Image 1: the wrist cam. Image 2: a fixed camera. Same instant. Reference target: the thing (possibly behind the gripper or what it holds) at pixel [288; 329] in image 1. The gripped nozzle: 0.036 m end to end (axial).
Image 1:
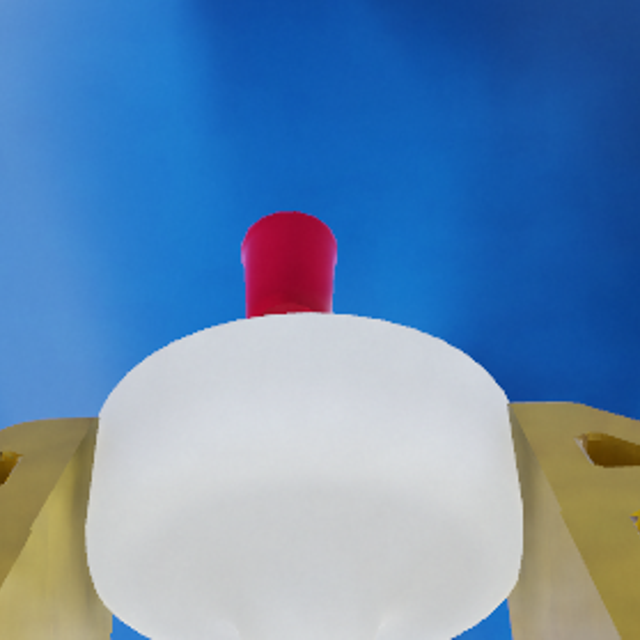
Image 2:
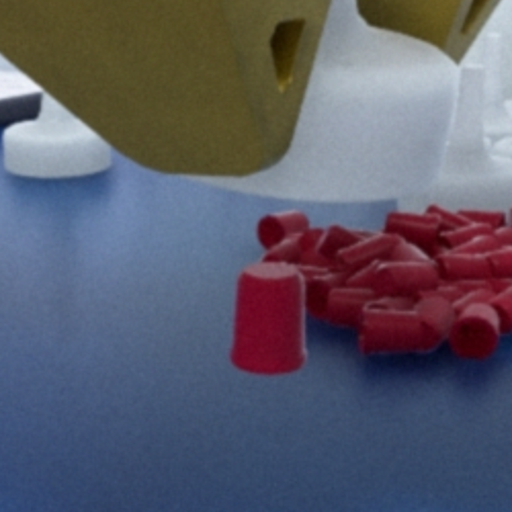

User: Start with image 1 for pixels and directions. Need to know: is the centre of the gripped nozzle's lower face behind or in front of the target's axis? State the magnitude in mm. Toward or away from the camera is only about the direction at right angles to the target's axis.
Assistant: 0.4 mm behind
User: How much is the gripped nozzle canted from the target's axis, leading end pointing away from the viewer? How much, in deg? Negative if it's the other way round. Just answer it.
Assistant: -7
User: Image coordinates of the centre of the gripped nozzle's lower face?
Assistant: [308, 445]
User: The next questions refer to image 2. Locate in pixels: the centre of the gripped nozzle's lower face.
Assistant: [285, 151]
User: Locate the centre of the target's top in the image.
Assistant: [270, 270]
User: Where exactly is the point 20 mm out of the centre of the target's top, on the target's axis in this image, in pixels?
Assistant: [275, 81]
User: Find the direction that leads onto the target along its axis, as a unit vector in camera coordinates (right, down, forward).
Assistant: [0.02, 0.93, 0.38]
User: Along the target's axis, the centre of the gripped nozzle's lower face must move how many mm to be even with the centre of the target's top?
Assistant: 12.6 mm
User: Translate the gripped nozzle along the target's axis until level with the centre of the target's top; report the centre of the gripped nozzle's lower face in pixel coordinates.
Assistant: [281, 267]
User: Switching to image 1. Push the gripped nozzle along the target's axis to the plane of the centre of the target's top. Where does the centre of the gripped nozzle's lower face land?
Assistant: [307, 332]
